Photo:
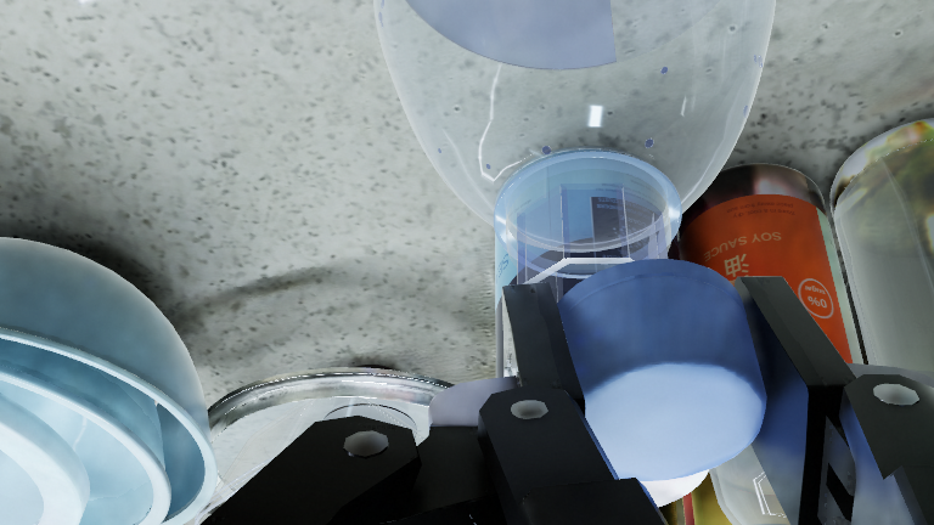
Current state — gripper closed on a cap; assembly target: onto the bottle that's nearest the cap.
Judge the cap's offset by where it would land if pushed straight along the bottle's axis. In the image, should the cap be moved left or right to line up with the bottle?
Left
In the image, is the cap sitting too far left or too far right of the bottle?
Right
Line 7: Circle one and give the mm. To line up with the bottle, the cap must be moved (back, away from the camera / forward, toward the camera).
Forward, toward the camera, 1.9 mm
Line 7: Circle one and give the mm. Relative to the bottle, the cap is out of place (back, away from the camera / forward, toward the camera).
Back, away from the camera, 1.9 mm
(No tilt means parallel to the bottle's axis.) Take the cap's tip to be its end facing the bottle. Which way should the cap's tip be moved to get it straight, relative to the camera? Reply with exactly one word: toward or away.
toward
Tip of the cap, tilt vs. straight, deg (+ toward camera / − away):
-5°
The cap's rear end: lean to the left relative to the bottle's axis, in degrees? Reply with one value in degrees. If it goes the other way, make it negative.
-4
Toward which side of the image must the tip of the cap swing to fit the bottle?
Right
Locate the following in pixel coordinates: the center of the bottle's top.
(592, 304)
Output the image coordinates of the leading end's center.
(644, 327)
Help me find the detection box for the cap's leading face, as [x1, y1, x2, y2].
[546, 257, 743, 388]
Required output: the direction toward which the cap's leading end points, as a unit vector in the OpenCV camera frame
[-0.03, -0.71, 0.70]
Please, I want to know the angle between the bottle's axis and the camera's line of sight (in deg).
54°
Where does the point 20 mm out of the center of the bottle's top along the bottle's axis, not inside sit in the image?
(600, 417)
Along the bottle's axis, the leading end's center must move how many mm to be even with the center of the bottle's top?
3.6 mm
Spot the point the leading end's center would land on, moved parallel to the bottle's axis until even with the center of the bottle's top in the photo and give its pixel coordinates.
(642, 308)
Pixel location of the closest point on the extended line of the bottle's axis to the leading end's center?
(594, 323)
